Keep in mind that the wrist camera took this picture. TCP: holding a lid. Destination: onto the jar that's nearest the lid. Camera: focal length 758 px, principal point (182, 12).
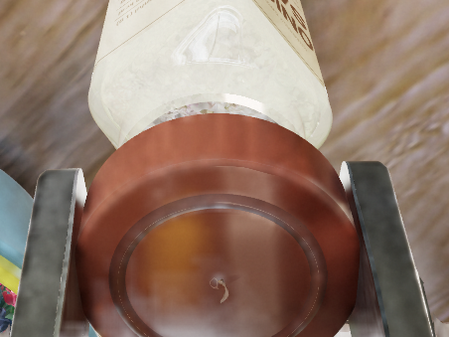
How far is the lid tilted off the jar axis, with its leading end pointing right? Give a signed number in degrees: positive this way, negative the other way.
0
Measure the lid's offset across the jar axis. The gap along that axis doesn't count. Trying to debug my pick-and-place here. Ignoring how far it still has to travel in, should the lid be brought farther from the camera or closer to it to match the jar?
Farther
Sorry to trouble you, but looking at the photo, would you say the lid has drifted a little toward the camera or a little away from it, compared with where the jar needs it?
toward
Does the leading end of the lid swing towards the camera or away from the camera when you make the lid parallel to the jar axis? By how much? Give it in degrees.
Towards, 1°
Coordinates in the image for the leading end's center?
(215, 226)
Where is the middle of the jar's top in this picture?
(213, 175)
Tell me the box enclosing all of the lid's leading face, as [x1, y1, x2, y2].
[83, 112, 348, 324]
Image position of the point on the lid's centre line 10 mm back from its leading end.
(217, 270)
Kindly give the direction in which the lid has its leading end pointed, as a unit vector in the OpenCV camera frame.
[0.01, -0.43, 0.90]
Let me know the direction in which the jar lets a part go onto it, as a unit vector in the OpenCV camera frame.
[0.01, -0.45, 0.90]
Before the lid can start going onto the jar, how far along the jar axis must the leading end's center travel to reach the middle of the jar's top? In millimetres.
21.2 mm
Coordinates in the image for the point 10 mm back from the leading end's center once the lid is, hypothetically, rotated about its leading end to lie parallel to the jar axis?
(217, 271)
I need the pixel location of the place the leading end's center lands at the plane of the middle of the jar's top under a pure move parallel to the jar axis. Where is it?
(212, 149)
